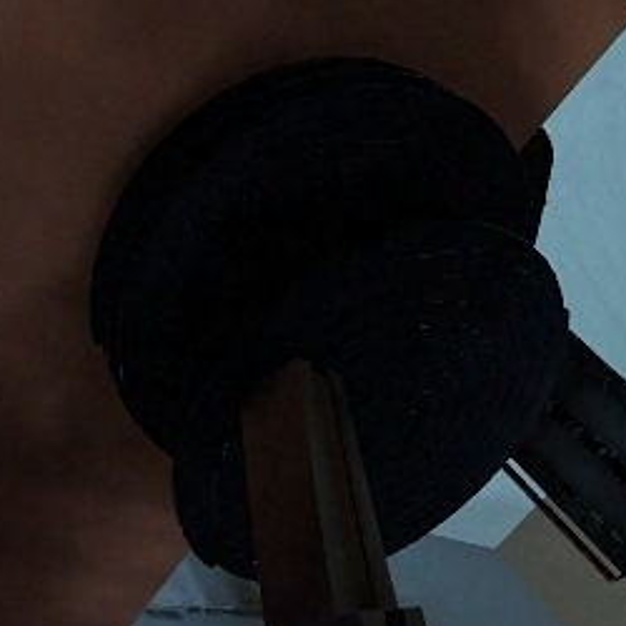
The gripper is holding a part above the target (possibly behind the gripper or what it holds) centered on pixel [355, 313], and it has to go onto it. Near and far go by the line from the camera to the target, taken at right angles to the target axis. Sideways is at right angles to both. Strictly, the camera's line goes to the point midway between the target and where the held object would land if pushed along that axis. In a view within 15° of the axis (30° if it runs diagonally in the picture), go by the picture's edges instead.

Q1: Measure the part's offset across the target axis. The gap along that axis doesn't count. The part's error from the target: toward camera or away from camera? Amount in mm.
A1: Away from camera, 21.6 mm.
